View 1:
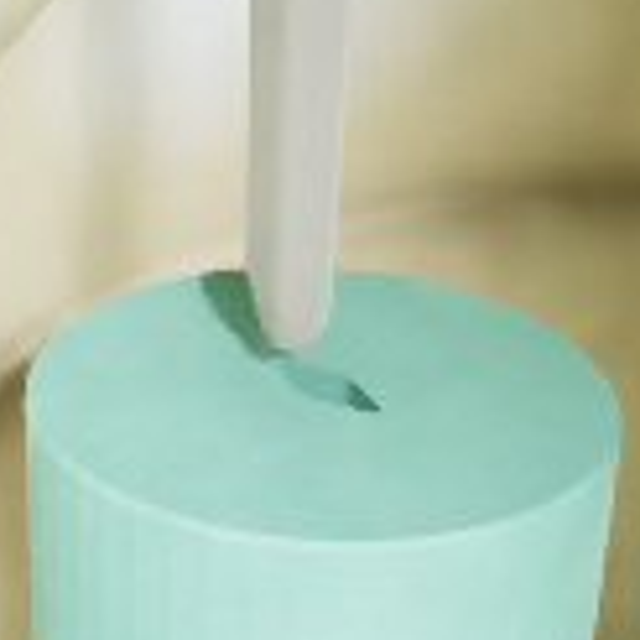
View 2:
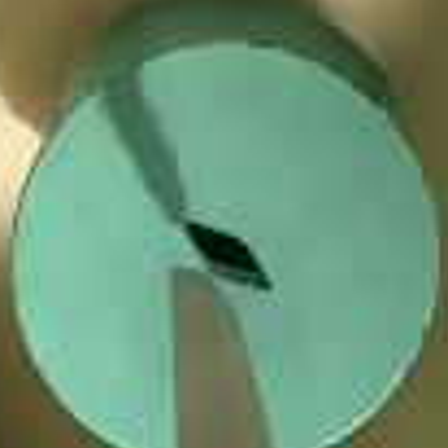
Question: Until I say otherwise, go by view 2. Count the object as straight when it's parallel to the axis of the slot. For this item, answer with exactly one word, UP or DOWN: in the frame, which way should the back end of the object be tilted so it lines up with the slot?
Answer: UP
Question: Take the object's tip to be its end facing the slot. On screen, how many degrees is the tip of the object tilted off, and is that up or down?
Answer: 8.3°, up
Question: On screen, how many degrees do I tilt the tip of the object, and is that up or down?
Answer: 8.3°, down
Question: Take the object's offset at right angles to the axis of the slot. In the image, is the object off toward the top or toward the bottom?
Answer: Bottom
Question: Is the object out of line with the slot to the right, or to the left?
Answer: left
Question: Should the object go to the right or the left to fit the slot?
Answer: It should go to the right.
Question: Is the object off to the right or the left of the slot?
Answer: It's off to the left.
